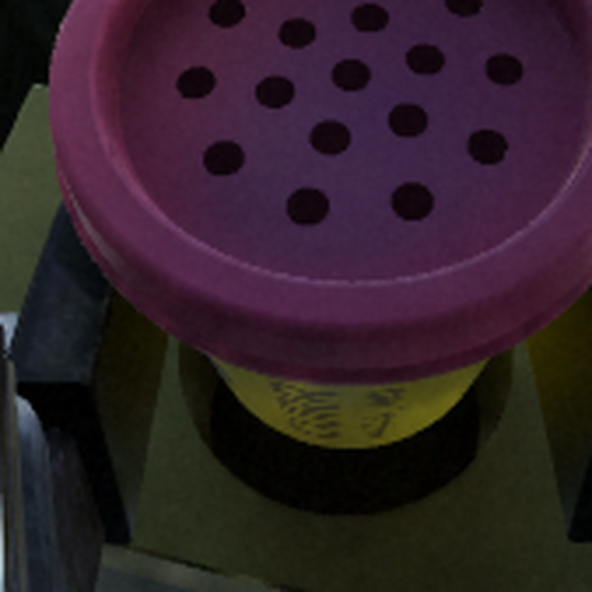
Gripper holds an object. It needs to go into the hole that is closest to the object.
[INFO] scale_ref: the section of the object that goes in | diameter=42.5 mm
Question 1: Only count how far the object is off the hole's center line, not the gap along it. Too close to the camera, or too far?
Too far.
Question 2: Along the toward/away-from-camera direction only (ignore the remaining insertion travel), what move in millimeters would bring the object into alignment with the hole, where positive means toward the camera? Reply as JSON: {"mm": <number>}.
{"mm": 4.9}
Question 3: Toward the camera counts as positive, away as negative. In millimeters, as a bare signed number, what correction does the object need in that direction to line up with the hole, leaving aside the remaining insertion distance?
4.9
